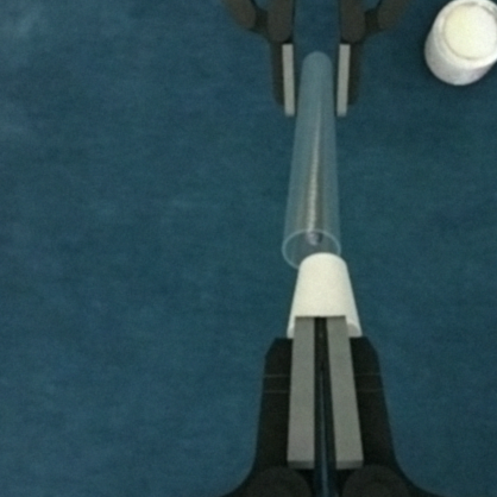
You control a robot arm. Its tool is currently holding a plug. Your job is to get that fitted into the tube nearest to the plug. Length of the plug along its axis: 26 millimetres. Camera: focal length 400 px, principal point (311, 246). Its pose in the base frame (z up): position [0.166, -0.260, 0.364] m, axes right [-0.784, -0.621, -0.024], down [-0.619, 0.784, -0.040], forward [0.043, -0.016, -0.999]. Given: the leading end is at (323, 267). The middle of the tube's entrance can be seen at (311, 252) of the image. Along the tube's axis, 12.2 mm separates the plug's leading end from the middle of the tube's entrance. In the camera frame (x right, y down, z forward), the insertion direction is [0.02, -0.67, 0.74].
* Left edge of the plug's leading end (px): (299, 267)
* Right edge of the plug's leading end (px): (346, 267)
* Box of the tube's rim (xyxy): [285, 232, 337, 270]
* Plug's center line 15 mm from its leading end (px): (323, 305)
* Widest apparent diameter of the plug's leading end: 47 px
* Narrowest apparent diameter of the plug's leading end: 30 px
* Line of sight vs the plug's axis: 49°
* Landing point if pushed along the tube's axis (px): (322, 242)
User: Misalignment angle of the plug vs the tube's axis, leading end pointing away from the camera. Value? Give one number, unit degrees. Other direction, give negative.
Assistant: -4
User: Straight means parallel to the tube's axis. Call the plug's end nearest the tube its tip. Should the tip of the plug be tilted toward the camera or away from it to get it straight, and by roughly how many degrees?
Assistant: Away from the camera, 4°
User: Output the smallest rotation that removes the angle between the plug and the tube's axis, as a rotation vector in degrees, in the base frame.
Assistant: [3, 3, 0]
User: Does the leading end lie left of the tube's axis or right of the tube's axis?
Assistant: Right
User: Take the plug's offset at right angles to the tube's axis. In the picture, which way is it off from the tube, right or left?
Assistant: right
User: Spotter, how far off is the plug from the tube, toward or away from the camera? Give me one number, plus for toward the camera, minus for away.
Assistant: +4.4 mm
